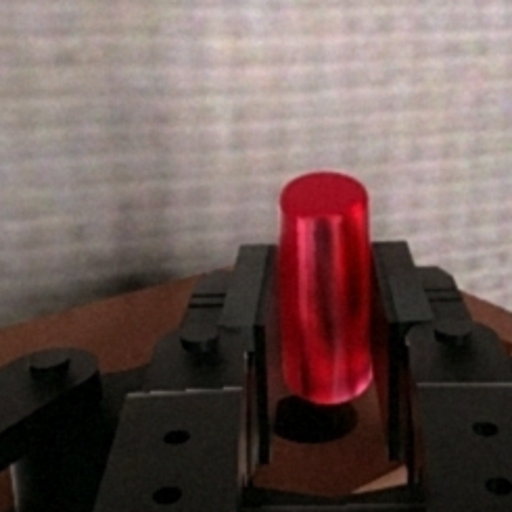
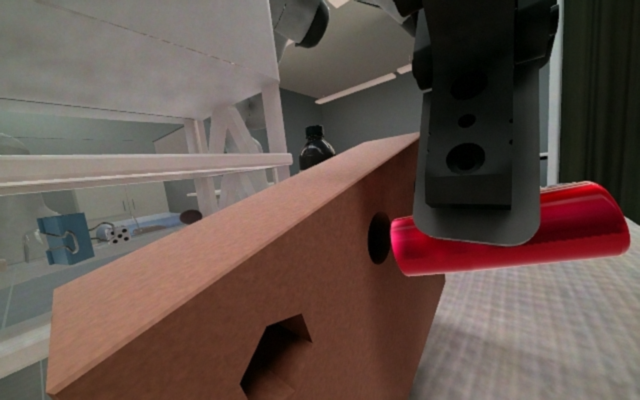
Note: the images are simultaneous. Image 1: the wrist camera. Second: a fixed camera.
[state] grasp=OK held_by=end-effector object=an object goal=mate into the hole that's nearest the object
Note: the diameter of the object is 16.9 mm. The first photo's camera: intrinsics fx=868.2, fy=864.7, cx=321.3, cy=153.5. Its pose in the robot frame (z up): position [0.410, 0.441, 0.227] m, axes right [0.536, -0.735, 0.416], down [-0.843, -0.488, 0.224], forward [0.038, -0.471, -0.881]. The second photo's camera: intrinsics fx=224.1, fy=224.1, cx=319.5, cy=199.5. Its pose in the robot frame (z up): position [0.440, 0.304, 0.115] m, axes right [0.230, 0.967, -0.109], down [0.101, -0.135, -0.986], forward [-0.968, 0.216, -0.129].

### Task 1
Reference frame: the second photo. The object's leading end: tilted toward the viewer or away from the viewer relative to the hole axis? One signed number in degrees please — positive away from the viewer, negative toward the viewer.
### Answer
-2

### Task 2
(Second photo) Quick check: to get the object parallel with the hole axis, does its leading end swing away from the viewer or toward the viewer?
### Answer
Away

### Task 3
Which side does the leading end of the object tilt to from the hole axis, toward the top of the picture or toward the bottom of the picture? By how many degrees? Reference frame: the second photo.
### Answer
16° down

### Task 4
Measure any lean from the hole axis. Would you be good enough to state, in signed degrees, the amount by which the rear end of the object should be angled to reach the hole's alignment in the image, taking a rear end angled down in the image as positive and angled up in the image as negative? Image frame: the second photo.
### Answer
+16°
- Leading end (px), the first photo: [327, 371]
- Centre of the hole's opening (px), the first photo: [311, 416]
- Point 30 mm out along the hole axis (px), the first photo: [311, 271]
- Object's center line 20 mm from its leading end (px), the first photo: [325, 290]
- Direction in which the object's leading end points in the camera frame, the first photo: [0.02, 0.86, 0.51]
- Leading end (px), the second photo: [401, 246]
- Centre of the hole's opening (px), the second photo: [380, 237]
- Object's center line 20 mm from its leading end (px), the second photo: [480, 234]
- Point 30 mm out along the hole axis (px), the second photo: [492, 250]
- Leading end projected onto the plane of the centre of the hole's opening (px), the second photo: [375, 242]
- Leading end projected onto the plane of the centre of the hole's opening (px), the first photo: [327, 410]

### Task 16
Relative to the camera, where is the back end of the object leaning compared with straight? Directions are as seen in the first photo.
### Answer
Toward the camera

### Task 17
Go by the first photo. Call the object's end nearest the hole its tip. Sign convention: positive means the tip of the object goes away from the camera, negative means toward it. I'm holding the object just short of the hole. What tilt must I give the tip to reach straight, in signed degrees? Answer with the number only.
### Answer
-16
